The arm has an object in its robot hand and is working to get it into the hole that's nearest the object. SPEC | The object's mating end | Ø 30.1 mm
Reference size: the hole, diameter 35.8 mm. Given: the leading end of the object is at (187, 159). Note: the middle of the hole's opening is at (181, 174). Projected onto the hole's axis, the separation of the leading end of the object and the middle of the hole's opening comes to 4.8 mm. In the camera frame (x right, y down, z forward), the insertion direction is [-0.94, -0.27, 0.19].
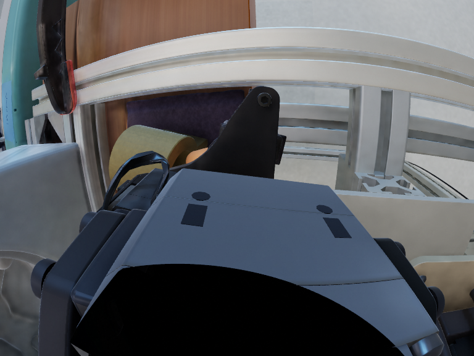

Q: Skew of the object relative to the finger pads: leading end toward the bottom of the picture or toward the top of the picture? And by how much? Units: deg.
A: Unclear from this view: somewhere between 34° up and 33° down. I'd look again from closer, or from another side.
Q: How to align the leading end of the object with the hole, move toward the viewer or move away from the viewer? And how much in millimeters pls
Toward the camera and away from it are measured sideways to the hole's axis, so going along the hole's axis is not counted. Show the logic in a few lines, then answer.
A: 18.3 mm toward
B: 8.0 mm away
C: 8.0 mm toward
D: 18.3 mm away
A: Leading end at (187, 159), hole at (181, 174)
Gap along the axis ≈ 4.8 mm
Pushed straight in, it lands at (181, 157)
Its miss has a component of 4.7 px toward the viewer
Scale that way ≈ 0.59 px/mm
Offset = 4.7 / 0.59 = 8.0 mm
Final answer: B
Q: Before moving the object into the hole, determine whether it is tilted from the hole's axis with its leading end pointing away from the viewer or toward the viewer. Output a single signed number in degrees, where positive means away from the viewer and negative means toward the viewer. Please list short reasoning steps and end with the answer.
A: If it were straight, the object would be seen about 66° from end-on
It's seen about 60° from end-on
Its back end leans 66 - 60 = 6° toward the viewer, so its leading end points away from the viewer
Final answer: 6
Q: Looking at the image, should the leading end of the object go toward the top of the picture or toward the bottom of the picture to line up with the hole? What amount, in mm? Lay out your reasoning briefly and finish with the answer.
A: Leading end at (187, 159), hole at (181, 174)
Gap along the axis ≈ 4.8 mm
Pushed straight in, it lands at (181, 157)
Its miss has a component of 16.2 px toward the top of the picture
Scale that way ≈ 1.43 px/mm
Offset = 16.2 / 1.43 = 11.3 mm
Final answer: 11.3 mm down
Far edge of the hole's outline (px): (190, 176)
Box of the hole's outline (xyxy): [168, 150, 192, 198]
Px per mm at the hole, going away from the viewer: 0.6
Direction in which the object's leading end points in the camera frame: [-0.93, -0.24, 0.29]
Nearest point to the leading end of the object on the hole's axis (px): (187, 176)
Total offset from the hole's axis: 13.9 mm
